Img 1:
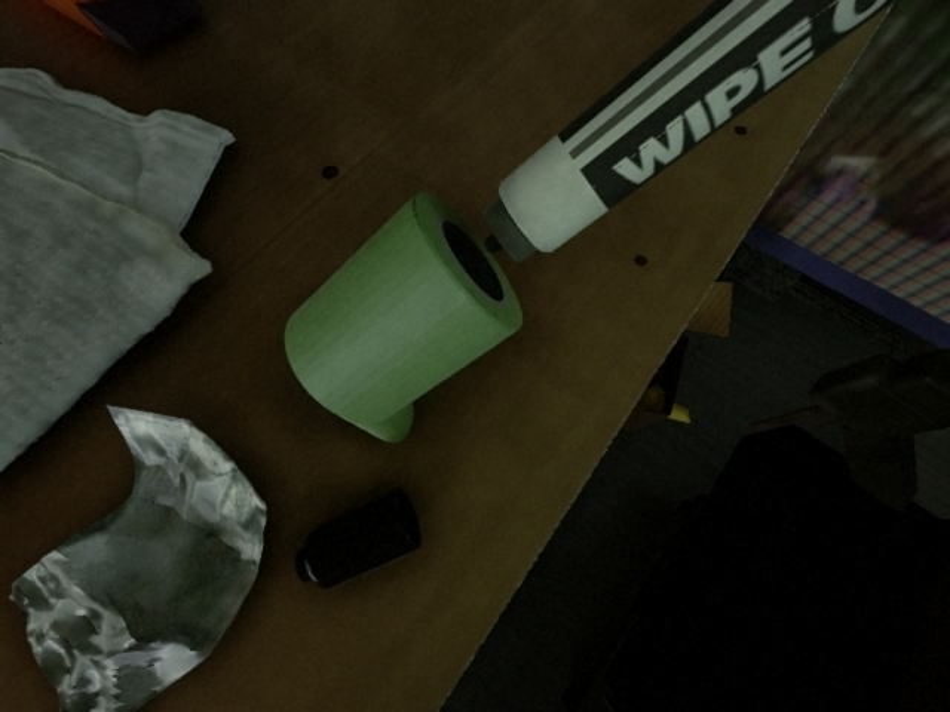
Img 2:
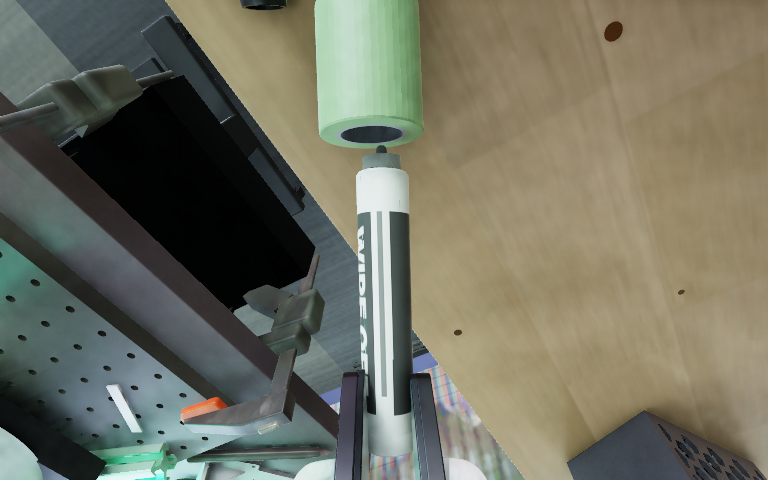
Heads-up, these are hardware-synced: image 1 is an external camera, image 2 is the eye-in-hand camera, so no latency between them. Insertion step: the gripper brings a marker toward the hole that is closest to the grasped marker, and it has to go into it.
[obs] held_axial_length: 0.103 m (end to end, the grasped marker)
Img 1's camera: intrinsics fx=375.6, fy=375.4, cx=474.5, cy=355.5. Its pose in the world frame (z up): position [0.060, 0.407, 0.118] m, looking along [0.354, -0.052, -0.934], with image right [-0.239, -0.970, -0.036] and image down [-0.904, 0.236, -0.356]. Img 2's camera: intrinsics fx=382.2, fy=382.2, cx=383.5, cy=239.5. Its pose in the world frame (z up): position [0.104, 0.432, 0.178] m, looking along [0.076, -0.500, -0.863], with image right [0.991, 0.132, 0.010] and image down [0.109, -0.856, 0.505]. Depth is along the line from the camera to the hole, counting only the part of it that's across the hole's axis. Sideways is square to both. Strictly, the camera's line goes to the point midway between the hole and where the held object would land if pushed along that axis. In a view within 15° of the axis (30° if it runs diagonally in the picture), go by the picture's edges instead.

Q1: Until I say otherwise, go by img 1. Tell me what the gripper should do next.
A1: Shift the marker 0.5 cm nearer to the camera. Then slide it straight in.
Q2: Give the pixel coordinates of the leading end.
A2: (486, 249)
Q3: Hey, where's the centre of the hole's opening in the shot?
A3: (474, 260)
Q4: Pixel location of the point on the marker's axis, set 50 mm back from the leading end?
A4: (721, 62)
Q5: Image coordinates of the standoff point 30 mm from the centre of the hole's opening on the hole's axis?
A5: (602, 157)
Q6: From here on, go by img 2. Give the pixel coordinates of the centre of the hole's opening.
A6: (371, 135)
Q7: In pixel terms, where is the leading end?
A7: (381, 145)
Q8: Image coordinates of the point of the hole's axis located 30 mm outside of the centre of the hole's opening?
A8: (375, 225)
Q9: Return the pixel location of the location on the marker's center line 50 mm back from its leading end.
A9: (384, 292)
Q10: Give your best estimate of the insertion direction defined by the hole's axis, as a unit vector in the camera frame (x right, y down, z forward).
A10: [-0.04, -1.00, 0.02]
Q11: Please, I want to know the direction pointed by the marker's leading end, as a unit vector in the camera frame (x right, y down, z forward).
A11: [-0.02, -1.00, 0.03]
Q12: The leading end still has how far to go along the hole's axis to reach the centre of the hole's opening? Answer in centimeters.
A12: 0.2 cm
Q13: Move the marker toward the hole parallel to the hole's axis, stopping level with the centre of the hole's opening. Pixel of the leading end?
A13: (381, 138)
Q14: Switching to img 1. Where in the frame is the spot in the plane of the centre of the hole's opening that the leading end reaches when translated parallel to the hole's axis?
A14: (478, 256)
